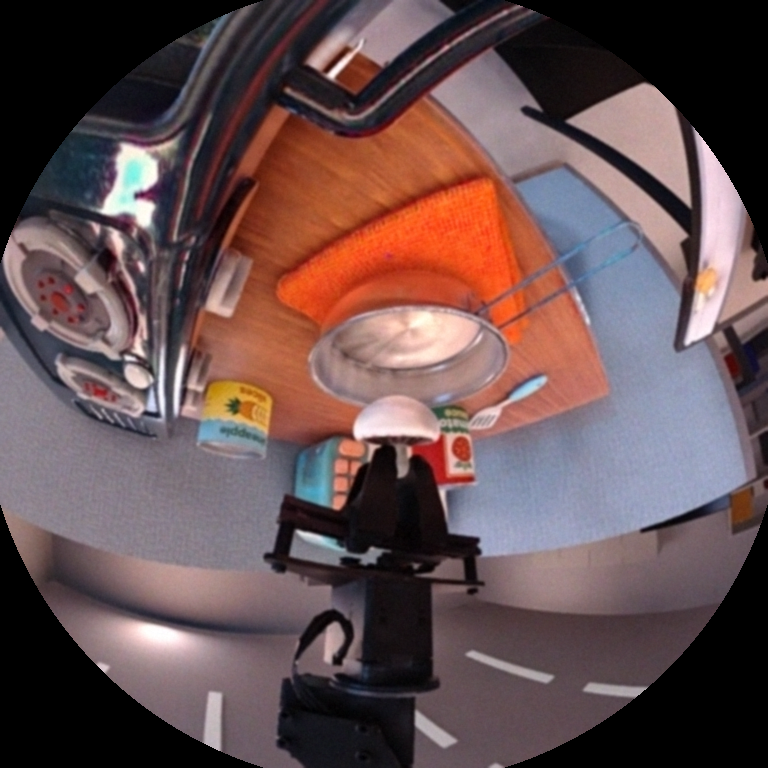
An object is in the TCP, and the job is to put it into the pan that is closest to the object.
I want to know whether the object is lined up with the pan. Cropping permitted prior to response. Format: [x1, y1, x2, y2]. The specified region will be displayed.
[270, 140, 640, 510]
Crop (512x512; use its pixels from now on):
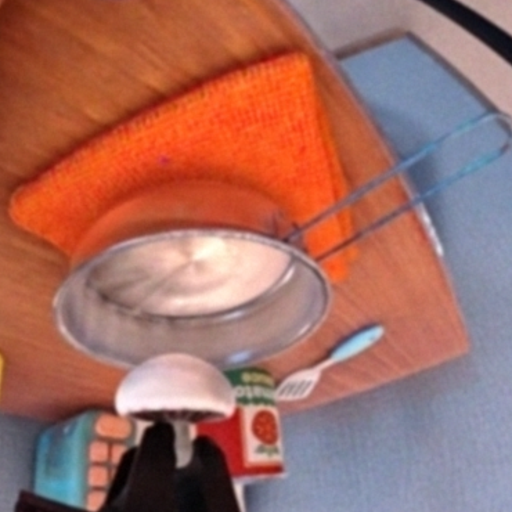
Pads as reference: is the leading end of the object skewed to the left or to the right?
left
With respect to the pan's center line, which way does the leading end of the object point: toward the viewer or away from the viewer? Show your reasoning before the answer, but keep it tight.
If it were straight, the object would be seen about 66° from end-on
It's seen about 73° from end-on
Its rear end leans 73 - 66 = 7° away from the viewer, so its leading end points toward the viewer
=> toward
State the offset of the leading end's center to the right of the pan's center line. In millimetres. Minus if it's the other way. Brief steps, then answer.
Leading end at [175, 355], pan at [191, 324]
Gap along the axis ≈ 4.6 mm
Pushed straight in, it lands at [175, 344]
Its miss has a component of 16.9 px to the left
Scale that way ≈ 2.65 px/mm
Offset = 16.9 / 2.65 = 6.4 mm
=> -6.4
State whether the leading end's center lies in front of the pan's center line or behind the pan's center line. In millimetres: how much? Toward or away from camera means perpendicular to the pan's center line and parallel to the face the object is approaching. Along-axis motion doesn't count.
16.2 mm behind
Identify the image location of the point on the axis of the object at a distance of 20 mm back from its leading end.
[175, 406]
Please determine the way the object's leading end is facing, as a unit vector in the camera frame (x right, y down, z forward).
[0.02, -0.94, 0.33]
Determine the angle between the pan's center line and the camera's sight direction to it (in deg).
62
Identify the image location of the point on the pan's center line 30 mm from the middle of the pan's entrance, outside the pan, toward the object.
[196, 405]
